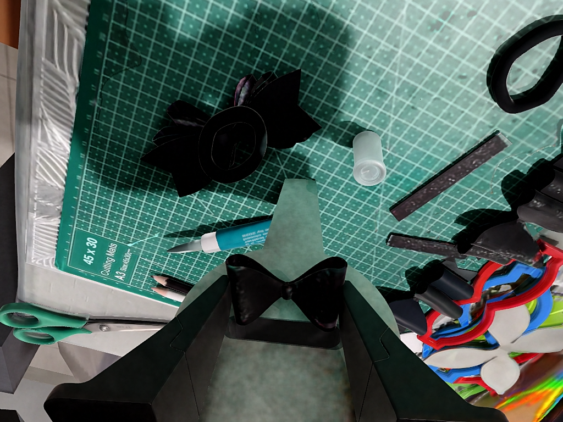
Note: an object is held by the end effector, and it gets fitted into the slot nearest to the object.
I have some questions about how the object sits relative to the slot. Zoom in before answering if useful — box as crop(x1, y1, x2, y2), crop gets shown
crop(180, 180, 410, 410)
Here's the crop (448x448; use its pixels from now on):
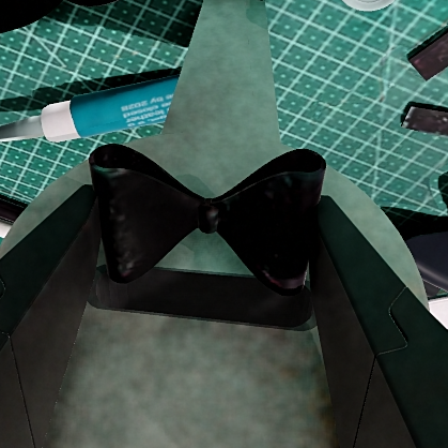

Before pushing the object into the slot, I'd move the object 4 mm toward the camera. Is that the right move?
No. Tilt the object's back end 12° toward the camera, pivoting on its leading end. Then make that move, and slide it straight in.

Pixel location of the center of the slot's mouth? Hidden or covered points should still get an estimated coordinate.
x=204, y=296

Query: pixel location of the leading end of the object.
x=204, y=277

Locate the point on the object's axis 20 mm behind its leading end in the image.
x=206, y=209

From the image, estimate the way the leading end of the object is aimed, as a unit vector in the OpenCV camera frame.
[-0.01, 0.86, 0.51]

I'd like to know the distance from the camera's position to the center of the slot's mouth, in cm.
18.4 cm

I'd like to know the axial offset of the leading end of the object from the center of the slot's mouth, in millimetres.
1

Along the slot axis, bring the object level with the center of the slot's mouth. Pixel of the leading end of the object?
x=204, y=280

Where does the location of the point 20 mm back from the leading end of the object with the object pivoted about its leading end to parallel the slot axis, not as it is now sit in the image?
x=205, y=225
